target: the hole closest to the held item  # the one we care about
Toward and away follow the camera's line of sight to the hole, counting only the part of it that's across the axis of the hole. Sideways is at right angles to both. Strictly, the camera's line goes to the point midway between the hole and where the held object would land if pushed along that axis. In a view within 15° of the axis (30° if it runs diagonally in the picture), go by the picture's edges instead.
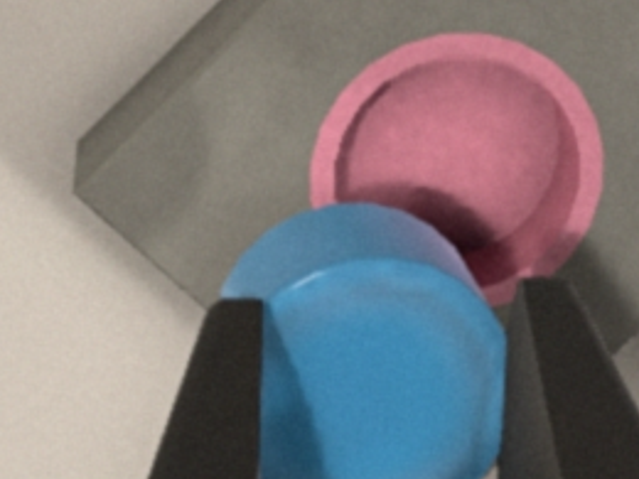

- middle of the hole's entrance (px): (457, 176)
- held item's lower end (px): (345, 325)
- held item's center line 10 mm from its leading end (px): (366, 390)
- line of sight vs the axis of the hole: 23 degrees
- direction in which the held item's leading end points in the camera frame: [-0.11, -0.21, 0.97]
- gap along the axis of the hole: 15.1 mm
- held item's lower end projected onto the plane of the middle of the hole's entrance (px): (322, 242)

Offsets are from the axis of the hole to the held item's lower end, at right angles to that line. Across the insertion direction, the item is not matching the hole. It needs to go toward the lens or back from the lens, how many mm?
Toward the lens, 0.9 mm.

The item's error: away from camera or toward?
Away from the camera.

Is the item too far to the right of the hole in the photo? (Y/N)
N
